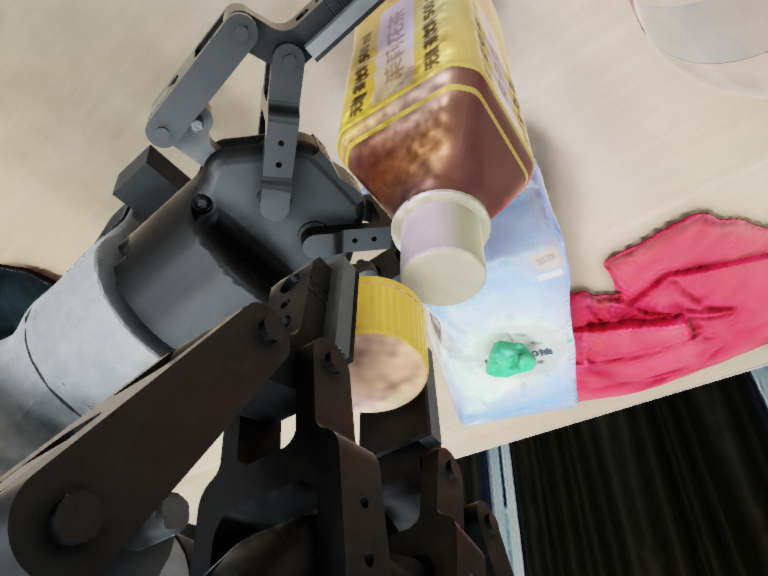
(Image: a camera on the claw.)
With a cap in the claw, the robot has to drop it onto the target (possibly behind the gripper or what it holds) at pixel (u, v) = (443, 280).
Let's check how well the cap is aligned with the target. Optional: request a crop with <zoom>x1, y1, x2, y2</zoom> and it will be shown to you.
<zoom>150, 90, 550, 490</zoom>
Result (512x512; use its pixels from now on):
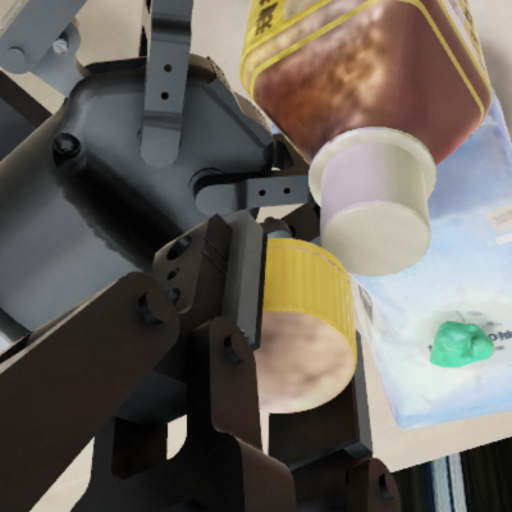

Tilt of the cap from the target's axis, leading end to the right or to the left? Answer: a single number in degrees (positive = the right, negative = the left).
-2.2

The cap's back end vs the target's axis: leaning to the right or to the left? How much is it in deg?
2.2° right

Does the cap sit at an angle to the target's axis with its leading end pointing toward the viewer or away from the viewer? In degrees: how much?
9.7° away

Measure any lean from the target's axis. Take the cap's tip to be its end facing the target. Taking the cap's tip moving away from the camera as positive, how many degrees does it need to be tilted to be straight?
-9.7°

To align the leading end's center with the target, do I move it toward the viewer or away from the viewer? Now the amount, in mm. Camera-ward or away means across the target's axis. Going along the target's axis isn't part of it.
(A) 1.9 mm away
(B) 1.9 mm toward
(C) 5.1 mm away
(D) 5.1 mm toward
D

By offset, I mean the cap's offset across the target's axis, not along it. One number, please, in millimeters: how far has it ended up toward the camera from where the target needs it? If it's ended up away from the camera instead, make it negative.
-5.1 mm

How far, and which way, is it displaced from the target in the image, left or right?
21.4 mm left

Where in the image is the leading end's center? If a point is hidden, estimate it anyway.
(281, 293)

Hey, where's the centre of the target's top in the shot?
(375, 243)

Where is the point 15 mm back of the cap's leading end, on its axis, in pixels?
(280, 340)

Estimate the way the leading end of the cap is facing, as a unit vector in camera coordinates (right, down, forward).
[0.00, -0.62, 0.78]

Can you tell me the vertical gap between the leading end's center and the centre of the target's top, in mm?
10.9

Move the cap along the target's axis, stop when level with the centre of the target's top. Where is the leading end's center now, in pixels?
(283, 257)

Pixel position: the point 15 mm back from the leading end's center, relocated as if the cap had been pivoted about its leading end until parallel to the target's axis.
(278, 348)
